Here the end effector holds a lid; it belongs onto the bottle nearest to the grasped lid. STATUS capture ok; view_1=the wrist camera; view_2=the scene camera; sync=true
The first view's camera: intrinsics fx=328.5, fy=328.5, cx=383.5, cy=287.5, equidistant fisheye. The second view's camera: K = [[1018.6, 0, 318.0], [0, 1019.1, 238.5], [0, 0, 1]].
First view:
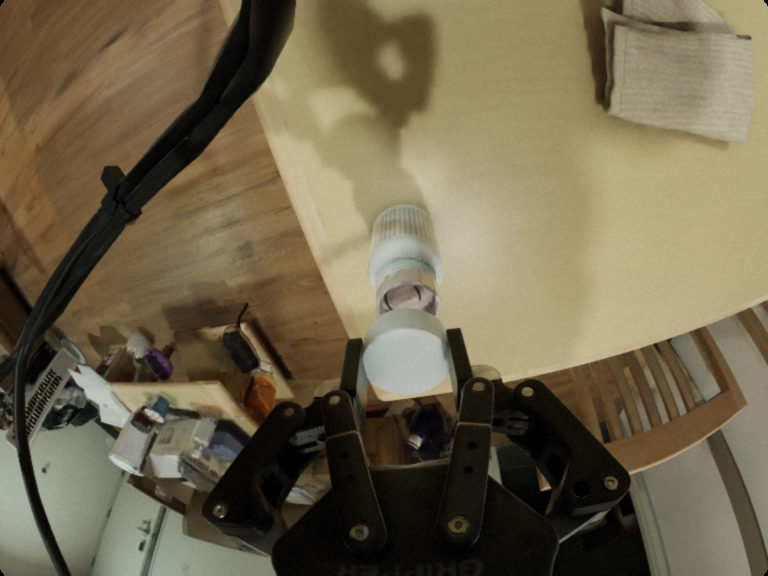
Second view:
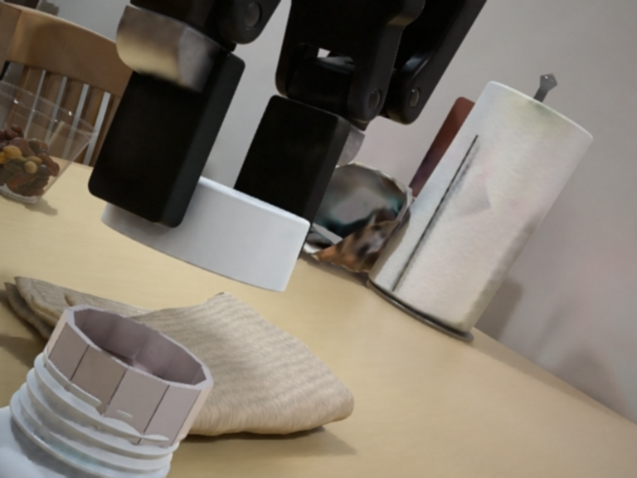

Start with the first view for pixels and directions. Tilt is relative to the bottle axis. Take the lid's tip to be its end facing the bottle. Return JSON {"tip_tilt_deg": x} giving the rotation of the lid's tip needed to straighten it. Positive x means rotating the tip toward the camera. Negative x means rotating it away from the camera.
{"tip_tilt_deg": 8}
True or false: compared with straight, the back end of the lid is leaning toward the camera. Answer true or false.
true
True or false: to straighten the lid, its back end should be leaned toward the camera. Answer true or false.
false
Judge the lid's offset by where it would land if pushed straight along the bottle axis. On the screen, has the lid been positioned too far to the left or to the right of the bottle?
It has been positioned too far to the left.
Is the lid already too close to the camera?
No
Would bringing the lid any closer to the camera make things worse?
No
